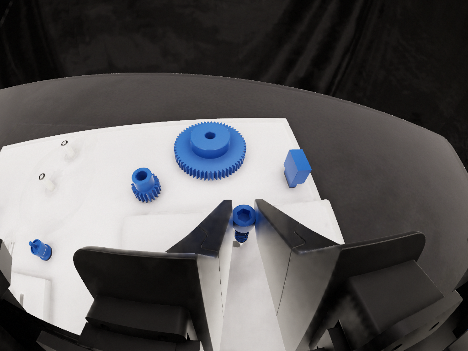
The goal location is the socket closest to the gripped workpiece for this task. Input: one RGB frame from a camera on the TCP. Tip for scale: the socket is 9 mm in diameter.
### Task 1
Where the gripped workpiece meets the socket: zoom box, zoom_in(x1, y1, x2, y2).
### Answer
zoom_in(190, 180, 290, 280)
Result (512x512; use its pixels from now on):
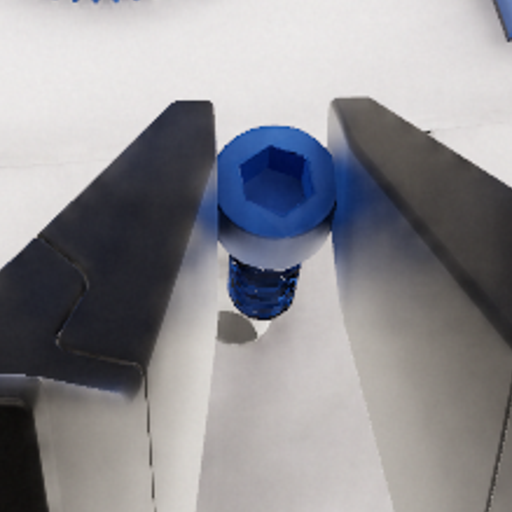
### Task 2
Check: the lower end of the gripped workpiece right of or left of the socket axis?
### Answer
Right
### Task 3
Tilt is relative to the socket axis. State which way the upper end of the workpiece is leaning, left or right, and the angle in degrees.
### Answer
Left, 4 degrees
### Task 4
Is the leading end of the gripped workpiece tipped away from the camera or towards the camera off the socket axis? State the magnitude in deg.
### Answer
Towards, 1°
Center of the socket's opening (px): (235, 309)
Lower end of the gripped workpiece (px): (261, 289)
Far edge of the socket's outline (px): (245, 276)
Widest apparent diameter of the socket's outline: 73 px
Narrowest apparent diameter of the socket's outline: 68 px
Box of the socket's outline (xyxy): [198, 274, 271, 343]
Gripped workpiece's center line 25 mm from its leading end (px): (274, 192)
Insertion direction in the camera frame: [-0.09, 0.59, 0.80]
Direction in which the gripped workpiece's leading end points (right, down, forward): [-0.02, 0.62, 0.78]
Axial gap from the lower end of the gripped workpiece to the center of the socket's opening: 7.3 mm
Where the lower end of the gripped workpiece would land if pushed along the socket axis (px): (254, 309)
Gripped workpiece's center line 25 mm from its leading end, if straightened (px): (291, 199)
